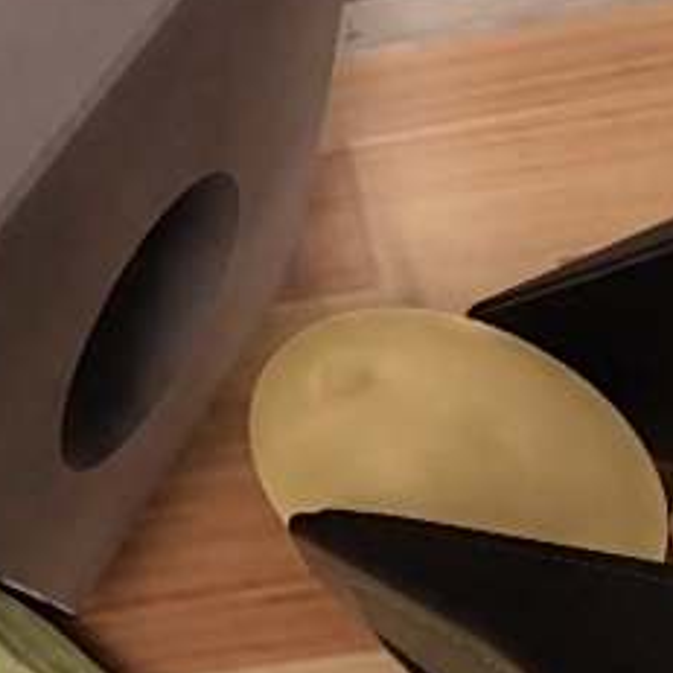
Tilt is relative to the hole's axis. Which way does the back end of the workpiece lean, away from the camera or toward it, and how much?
Away from the camera, 10 degrees.

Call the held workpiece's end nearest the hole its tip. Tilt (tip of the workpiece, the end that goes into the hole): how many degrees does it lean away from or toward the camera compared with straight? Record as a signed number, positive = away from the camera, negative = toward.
-10°

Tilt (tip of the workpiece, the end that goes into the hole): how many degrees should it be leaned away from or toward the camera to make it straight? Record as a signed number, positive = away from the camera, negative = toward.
10°

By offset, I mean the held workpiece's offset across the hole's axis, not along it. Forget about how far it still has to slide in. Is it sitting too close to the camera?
No

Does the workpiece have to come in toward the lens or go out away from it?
in

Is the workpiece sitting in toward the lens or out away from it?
out
